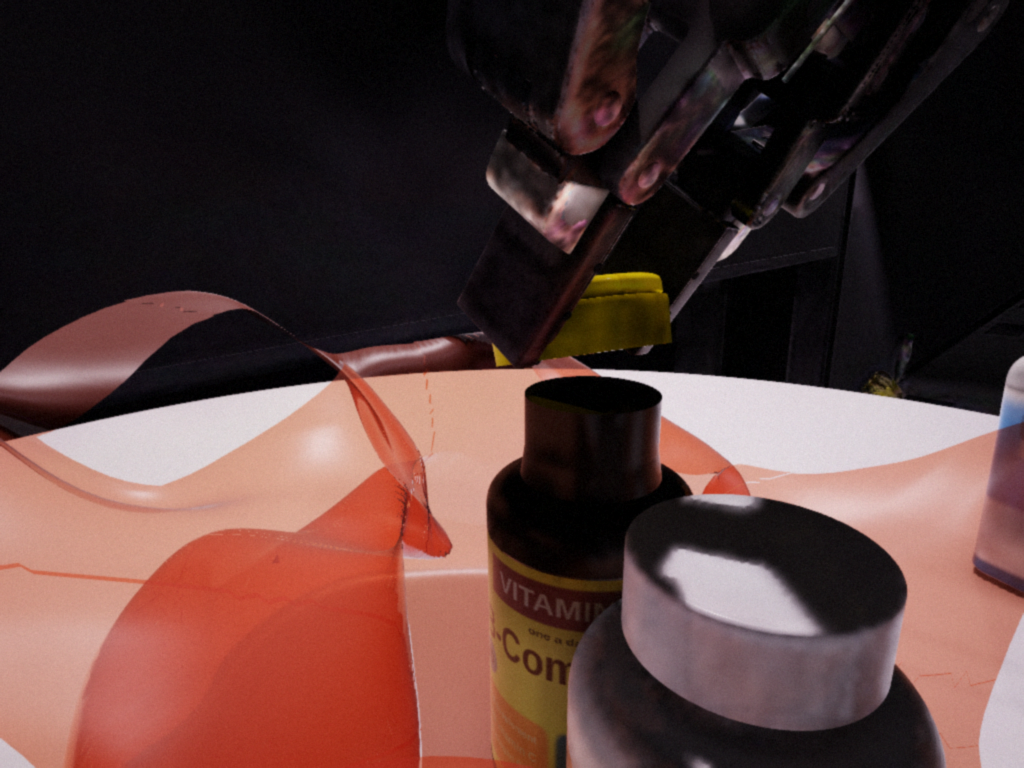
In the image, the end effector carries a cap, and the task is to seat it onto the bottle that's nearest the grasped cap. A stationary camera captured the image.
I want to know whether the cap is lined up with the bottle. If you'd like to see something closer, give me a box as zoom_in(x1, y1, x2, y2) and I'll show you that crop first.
zoom_in(410, 220, 710, 520)
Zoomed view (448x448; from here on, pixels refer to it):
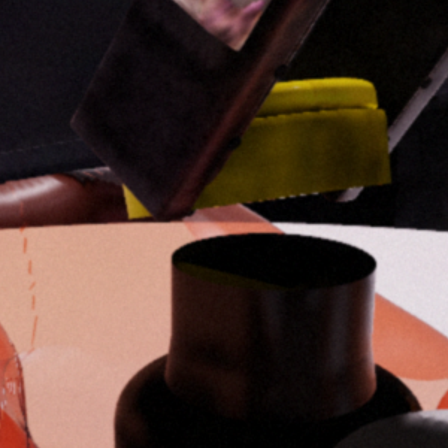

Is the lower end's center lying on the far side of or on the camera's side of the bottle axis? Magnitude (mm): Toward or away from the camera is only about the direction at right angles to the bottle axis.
far side, 0.6 mm

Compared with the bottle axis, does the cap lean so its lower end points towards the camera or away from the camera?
towards

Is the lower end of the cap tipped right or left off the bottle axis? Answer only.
right

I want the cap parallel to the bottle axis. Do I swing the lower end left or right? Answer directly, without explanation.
left

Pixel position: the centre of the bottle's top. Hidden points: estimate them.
[272, 258]

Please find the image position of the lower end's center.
[258, 201]

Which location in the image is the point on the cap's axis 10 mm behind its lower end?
[249, 135]

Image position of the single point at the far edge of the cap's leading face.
[263, 200]

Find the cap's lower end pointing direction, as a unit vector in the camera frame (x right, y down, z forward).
[0.14, 0.99, 0.03]

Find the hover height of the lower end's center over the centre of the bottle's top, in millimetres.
8.9 mm

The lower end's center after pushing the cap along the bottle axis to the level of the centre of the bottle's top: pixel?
[256, 257]
